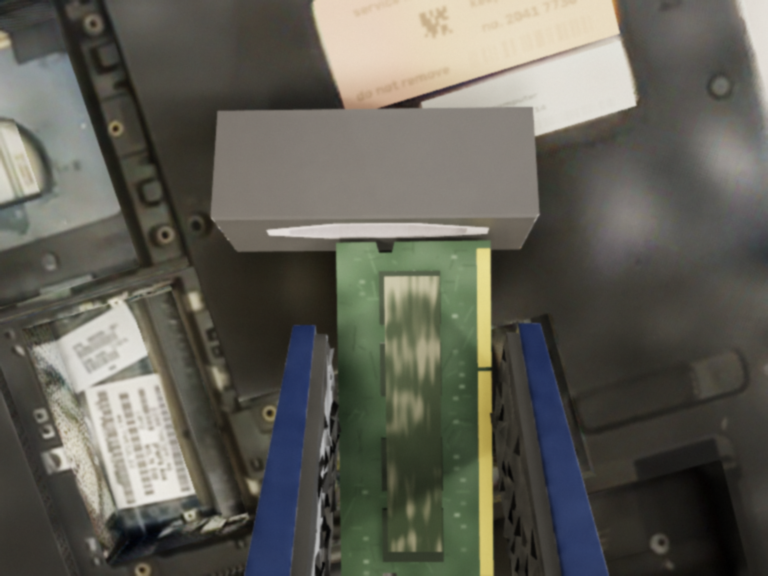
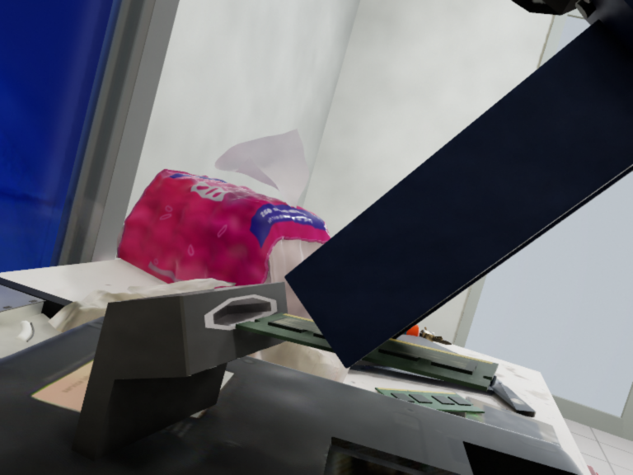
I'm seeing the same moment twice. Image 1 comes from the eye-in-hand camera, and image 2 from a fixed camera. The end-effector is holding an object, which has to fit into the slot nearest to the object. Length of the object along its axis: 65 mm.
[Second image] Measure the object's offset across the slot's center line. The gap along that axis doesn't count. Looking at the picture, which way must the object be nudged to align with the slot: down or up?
Up

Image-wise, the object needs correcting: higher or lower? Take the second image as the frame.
Higher

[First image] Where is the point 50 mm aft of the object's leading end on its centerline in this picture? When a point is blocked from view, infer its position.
(416, 504)

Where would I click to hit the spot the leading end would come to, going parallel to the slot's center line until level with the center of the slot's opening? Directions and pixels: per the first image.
(412, 236)

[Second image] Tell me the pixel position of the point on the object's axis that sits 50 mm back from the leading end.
(433, 361)

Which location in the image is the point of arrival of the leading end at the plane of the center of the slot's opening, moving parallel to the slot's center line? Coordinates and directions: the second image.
(256, 320)

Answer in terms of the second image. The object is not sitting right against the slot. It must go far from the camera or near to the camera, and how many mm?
Near to the camera, by 6.8 mm.

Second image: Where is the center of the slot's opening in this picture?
(244, 311)

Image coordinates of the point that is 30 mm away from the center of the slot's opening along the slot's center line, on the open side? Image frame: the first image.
(377, 394)

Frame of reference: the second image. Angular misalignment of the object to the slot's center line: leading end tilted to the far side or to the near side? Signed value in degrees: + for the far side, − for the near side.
-2

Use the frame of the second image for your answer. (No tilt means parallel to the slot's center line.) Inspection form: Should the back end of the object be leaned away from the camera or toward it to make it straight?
The back end should be leaned 2° toward the camera.

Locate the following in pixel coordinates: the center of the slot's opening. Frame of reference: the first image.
(377, 230)

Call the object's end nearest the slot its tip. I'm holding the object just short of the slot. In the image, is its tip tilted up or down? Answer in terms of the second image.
Up

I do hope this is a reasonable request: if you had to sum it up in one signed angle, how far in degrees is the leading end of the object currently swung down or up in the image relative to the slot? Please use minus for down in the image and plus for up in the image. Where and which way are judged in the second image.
+16°

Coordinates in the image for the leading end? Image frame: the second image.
(260, 319)

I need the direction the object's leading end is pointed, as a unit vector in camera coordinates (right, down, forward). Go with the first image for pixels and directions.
[-0.01, -1.00, -0.03]

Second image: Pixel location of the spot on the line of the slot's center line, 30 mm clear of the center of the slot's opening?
(347, 302)

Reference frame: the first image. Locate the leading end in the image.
(413, 241)
